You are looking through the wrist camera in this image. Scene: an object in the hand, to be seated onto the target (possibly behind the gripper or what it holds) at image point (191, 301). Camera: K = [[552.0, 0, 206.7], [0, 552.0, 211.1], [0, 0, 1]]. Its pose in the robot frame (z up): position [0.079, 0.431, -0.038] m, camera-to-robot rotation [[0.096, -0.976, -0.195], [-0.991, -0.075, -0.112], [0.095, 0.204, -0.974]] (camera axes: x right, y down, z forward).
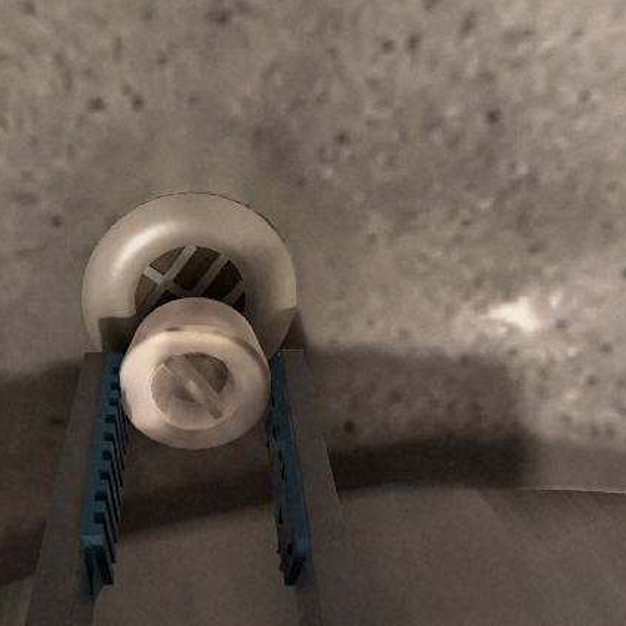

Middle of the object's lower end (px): [194, 349]
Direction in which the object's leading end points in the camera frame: [-0.02, -0.36, 0.93]
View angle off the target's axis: 21.3 degrees
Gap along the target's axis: 7.1 mm
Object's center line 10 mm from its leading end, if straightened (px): [197, 368]
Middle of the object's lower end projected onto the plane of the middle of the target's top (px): [192, 338]
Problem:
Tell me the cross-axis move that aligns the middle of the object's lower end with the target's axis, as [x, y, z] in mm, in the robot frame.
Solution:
[10.4, 1.4, 0.0]
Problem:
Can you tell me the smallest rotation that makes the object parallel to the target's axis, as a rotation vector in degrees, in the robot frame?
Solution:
[3, 10, 0]
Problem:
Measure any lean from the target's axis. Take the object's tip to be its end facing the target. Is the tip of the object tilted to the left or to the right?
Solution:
The tip is tilted to the right.
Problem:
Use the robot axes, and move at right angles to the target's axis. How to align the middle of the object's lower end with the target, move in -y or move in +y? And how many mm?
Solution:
1.4 mm +y
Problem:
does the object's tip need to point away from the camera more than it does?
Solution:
yes
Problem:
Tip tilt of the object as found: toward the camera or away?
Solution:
As found, the tip is tilted 8.7° toward the camera.
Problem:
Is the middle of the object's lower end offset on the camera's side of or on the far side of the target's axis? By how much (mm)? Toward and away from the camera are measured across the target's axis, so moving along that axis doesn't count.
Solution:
10.4 mm to the far side
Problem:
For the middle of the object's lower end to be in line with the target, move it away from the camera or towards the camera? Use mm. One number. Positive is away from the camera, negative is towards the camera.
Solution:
-10.4
